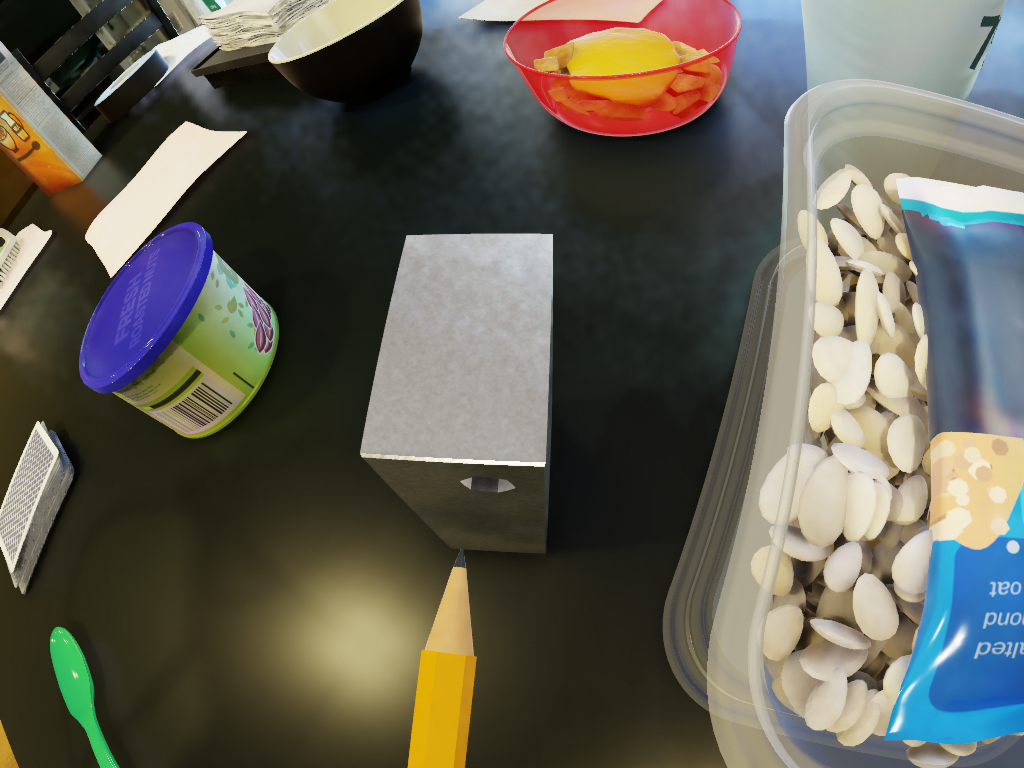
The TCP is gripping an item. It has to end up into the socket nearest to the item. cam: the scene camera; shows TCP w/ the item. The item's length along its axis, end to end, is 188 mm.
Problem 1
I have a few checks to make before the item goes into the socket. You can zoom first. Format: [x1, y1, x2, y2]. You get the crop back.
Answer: [200, 220, 690, 710]
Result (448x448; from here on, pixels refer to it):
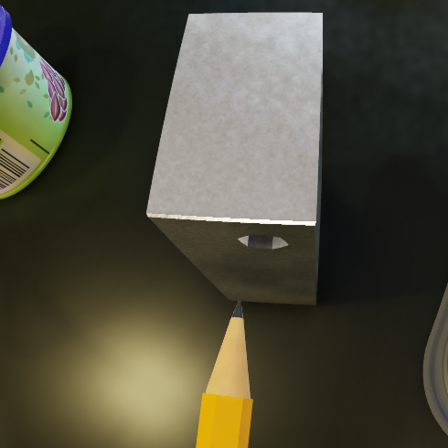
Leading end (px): (239, 300)
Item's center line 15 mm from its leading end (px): (228, 390)
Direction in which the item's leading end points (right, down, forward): [0.09, -0.86, 0.50]
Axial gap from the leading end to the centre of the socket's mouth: 14 mm
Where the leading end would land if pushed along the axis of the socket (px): (246, 223)
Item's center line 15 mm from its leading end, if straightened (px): (231, 390)
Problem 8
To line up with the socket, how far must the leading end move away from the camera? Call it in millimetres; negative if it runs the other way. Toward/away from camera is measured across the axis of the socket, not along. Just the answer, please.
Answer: 10
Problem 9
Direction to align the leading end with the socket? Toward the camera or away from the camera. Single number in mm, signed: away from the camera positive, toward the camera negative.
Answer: 10
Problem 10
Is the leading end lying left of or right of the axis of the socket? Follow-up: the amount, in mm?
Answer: 3 mm left
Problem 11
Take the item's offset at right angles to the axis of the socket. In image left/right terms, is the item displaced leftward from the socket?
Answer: Yes
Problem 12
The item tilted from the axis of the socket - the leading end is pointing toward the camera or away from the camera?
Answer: Away
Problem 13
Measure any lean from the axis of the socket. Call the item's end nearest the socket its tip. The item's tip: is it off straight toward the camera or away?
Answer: Away, by 3°.
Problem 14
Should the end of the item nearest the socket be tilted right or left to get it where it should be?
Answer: left
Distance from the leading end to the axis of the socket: 11 mm
